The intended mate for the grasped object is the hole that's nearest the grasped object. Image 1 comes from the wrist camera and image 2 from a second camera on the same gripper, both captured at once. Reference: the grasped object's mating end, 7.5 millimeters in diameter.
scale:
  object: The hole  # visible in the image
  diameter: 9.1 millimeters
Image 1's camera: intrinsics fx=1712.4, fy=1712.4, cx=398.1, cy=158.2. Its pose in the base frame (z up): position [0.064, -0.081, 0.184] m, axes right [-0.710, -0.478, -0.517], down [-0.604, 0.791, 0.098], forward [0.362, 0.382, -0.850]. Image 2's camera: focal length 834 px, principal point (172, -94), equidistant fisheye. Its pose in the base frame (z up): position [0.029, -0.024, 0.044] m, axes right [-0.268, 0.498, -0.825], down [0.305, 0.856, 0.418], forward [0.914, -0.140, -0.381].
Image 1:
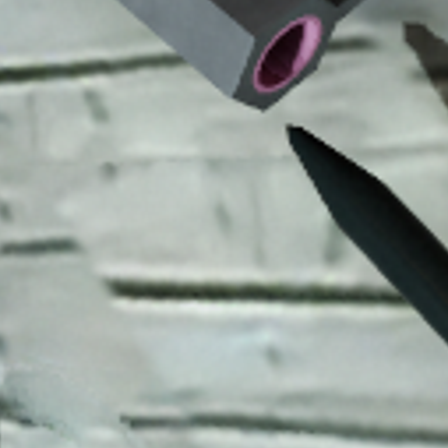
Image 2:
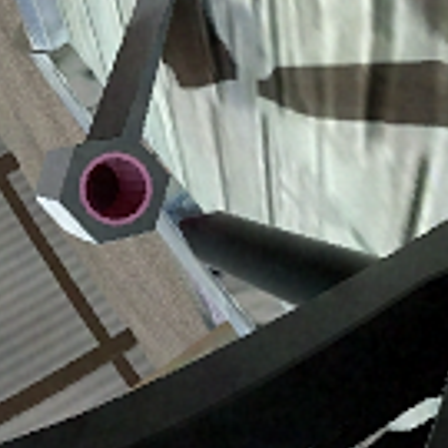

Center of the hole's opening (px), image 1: (287, 54)
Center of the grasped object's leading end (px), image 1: (284, 123)
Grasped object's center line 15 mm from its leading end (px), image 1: (367, 211)
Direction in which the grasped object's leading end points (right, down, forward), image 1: [-0.66, -0.69, 0.31]
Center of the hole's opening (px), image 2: (115, 188)
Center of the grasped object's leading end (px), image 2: (180, 224)
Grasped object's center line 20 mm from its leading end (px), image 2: (235, 245)
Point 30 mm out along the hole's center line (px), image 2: (170, 192)
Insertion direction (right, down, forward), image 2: [-0.27, 0.31, 0.91]
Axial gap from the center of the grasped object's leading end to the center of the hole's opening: 1 mm
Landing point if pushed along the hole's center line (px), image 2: (178, 223)
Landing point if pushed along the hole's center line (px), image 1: (278, 117)
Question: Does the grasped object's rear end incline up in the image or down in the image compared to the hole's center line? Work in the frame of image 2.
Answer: Down
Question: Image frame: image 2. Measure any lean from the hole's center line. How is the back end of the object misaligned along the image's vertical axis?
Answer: Tilted down
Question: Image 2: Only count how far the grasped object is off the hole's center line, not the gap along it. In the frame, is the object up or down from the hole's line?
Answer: It's down from the line in the frame.
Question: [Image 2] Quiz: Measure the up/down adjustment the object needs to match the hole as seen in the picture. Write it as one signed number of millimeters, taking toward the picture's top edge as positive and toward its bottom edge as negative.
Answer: +5 mm
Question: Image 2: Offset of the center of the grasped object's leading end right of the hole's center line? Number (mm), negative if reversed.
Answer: 10
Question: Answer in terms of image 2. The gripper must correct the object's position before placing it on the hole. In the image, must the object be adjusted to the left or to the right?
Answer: To the left
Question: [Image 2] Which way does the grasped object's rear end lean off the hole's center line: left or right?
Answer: Right
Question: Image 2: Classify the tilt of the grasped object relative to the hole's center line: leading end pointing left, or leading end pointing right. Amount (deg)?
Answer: 4° left
